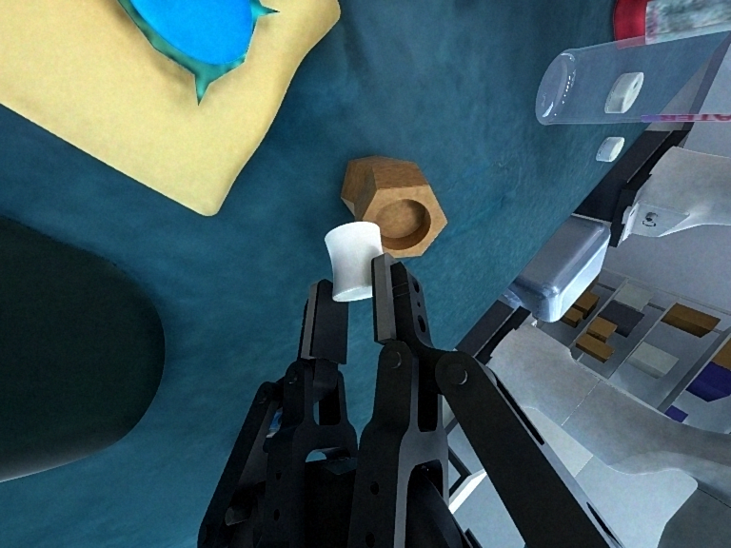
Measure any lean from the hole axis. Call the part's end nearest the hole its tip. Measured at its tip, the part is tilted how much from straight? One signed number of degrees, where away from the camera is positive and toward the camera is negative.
-33.5°
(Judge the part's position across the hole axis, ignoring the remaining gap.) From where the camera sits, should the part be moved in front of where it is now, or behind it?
behind
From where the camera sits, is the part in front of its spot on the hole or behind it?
in front
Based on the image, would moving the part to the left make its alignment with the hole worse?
Yes
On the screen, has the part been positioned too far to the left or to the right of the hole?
It has been positioned too far to the left.
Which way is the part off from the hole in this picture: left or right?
left
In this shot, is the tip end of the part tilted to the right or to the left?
It's tilted to the left.
